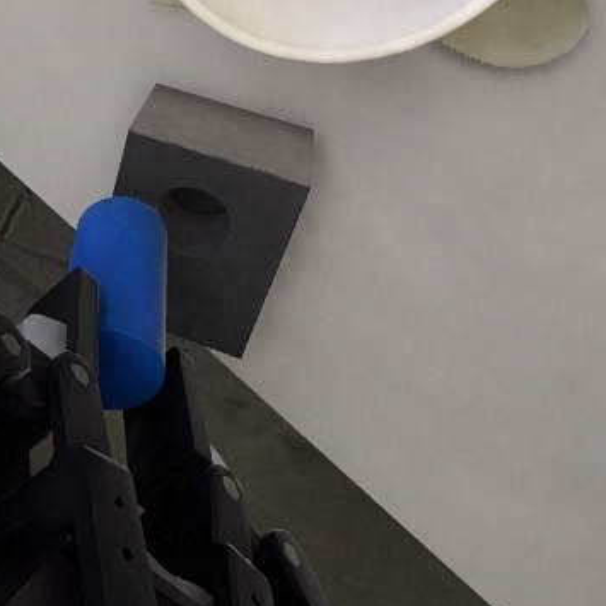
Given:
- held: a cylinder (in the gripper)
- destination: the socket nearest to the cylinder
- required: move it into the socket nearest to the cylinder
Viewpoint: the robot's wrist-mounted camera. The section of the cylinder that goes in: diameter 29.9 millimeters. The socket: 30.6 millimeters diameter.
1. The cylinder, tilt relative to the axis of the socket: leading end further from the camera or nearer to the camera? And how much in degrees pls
1° nearer
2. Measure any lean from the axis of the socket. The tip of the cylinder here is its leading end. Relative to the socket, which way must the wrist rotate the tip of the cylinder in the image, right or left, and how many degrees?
Right, 12 degrees
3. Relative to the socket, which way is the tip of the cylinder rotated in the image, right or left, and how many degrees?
Left, 12 degrees
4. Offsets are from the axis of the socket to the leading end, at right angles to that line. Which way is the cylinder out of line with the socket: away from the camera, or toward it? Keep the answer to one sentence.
It is out of line toward the camera.
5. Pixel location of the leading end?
(121, 233)
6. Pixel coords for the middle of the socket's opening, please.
(189, 222)
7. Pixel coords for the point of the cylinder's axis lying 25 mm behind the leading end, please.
(116, 283)
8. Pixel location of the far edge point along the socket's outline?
(176, 253)
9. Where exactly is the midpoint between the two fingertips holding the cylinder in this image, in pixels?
(109, 332)
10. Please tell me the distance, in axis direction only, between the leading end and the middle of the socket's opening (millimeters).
34.8
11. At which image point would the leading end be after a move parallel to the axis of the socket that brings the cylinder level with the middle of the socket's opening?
(145, 183)
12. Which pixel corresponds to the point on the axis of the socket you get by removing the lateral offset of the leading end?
(171, 276)
